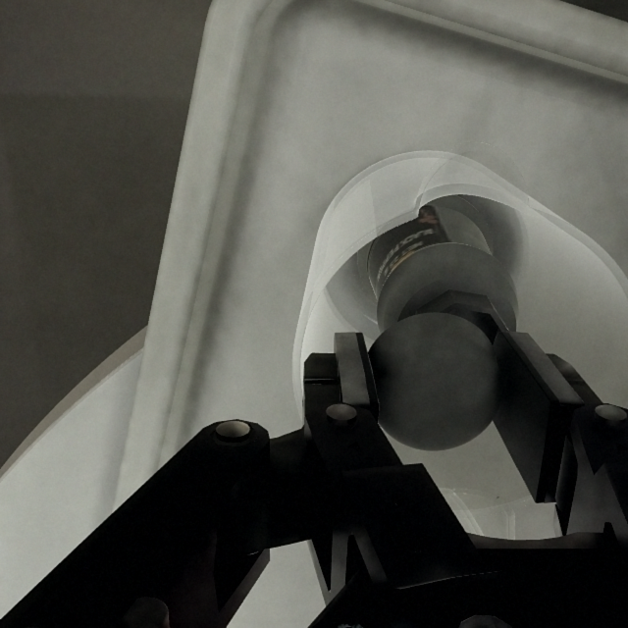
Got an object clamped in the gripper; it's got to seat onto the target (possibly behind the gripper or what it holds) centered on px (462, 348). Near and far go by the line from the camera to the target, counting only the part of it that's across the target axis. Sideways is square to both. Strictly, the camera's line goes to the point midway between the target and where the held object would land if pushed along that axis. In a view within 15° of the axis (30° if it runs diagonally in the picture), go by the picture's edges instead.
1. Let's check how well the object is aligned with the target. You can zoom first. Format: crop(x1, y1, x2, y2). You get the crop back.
crop(230, 140, 580, 490)
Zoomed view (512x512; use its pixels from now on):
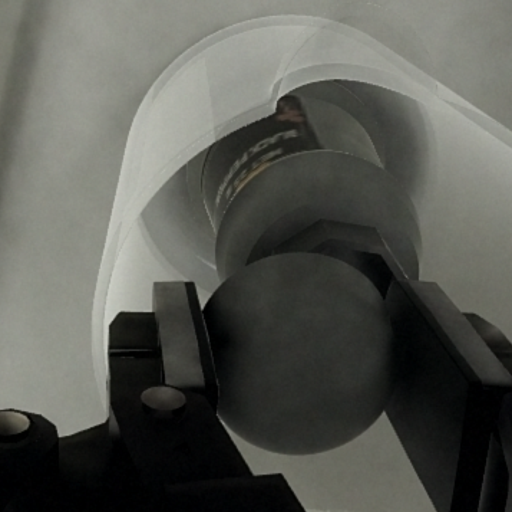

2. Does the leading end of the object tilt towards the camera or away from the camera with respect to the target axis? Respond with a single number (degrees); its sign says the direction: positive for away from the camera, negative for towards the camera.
1

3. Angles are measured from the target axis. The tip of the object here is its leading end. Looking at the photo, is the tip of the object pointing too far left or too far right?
It's pointing too far left.

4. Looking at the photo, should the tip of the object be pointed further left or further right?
It should be pointed further right.

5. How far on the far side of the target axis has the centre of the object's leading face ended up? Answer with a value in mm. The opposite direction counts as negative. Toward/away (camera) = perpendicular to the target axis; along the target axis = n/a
-4.3

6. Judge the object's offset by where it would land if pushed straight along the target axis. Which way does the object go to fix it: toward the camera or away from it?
Away from the camera, 4.3 mm.
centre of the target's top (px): (339, 305)
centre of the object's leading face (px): (292, 343)
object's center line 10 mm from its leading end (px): (303, 375)
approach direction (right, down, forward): [0.00, -0.42, 0.91]
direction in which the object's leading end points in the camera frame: [-0.03, -0.39, 0.92]
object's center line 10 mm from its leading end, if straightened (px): (302, 377)
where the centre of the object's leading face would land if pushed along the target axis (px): (279, 301)
